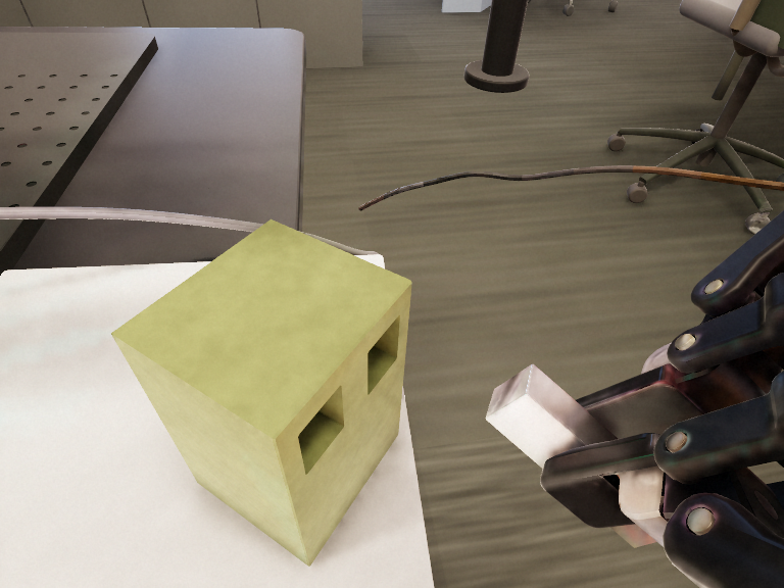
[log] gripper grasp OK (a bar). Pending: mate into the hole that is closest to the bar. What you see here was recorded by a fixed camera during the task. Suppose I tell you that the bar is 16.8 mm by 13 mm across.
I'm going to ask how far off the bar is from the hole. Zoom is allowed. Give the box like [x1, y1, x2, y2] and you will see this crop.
[270, 180, 640, 550]
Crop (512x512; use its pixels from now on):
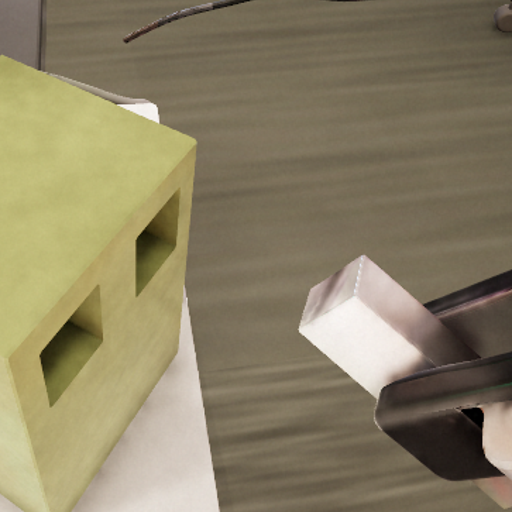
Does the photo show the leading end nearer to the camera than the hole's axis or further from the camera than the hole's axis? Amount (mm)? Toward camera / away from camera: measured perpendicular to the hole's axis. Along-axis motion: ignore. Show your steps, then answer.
Leading end at (329, 291), hole at (157, 243)
Gap along the axis ≈ 35.1 mm
Pushed straight in, it lands at (181, 218)
Its miss has a component of 10.2 px further from the camera
Scale that way ≈ 1.42 px/mm
Offset = 10.2 / 1.42 = 7.2 mm
Answer: 7.2 mm further
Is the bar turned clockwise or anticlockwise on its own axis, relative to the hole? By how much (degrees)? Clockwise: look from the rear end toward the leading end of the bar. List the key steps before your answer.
Across its leading end, its midline runs from (302, 308) to (359, 273)
Matched to the hole, that would run from (304, 302) to (357, 279)
So it's rolled about 12° clockwise
Answer: 12° clockwise
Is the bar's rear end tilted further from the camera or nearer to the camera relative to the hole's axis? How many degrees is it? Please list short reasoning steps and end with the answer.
If it were straight, the bar would be seen about 86° from end-on
It's seen about 111° from end-on
Its rear end leans 111 - 86 = 25° further from the camera, so its leading end points nearer to the camera
Answer: 25° further
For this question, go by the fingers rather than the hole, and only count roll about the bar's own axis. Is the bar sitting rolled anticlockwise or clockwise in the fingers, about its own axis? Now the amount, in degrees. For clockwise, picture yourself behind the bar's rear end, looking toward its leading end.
11° clockwise
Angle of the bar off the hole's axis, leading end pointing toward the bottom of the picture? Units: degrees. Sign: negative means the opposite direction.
-14
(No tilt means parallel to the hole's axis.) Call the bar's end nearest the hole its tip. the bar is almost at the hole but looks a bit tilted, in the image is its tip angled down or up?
its tip is angled up.
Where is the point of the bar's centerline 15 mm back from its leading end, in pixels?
(383, 338)
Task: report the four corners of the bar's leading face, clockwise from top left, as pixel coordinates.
(308, 288), (364, 252), (354, 295), (295, 330)
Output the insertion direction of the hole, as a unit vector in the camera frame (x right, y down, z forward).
[-0.85, -0.39, 0.35]
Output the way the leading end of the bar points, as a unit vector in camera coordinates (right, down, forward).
[-0.75, -0.66, -0.06]
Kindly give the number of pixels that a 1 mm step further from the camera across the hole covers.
1.5
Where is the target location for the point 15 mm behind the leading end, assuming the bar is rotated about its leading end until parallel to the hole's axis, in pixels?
(401, 326)
